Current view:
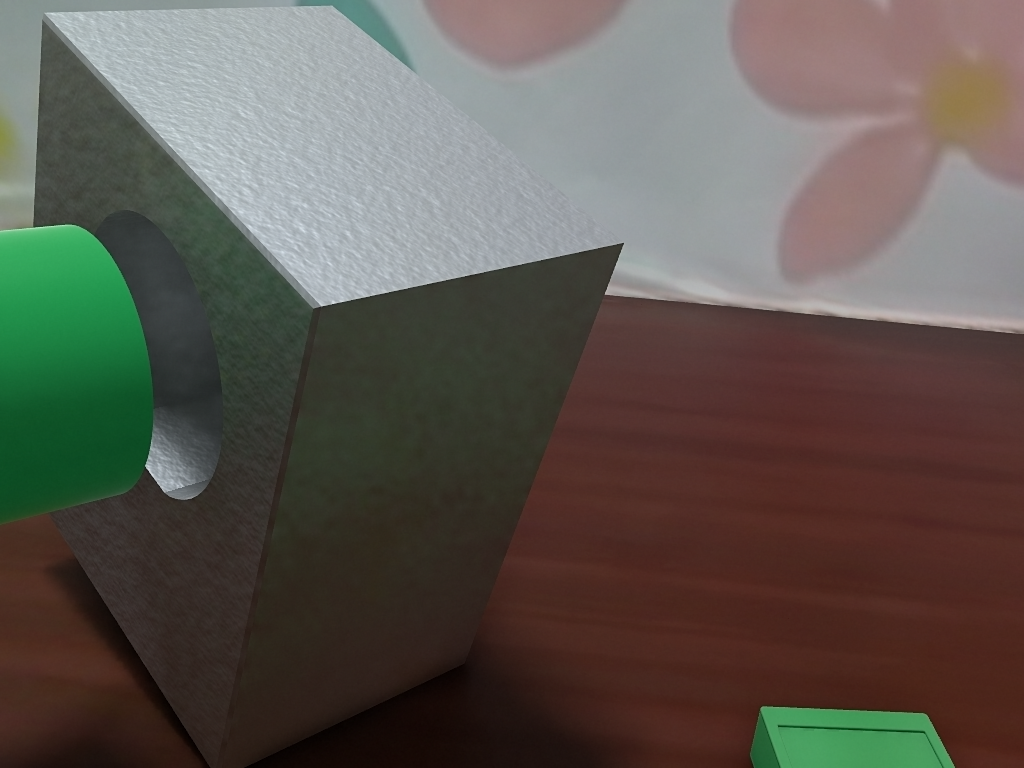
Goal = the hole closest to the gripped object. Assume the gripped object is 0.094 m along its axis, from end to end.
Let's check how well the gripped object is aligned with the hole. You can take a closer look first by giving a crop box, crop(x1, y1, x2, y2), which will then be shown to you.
crop(0, 120, 500, 620)
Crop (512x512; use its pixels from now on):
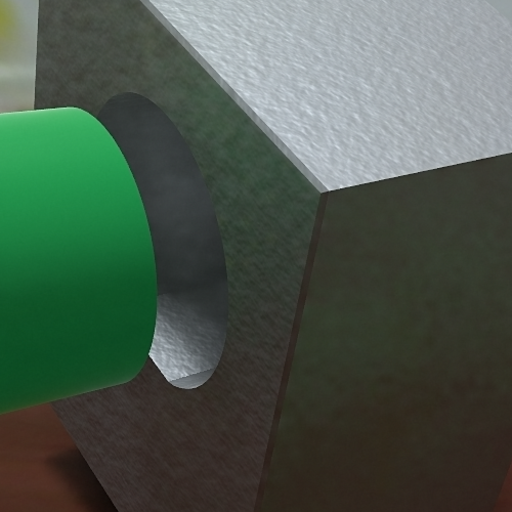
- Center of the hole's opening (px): (152, 243)

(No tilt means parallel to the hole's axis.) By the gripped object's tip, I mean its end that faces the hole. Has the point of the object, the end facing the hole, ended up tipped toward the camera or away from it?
Away from it

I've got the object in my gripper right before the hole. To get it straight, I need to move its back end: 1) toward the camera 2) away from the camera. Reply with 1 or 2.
2
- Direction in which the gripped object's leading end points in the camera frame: [0.73, -0.18, 0.66]
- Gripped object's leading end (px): (89, 247)
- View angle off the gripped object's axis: 67°

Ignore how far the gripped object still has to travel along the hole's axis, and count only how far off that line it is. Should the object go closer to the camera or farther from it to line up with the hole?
Farther

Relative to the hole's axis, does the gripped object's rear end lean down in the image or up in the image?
Up
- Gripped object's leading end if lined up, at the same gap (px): (88, 257)
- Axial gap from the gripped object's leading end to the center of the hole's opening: 10 mm
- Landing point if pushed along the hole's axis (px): (153, 233)
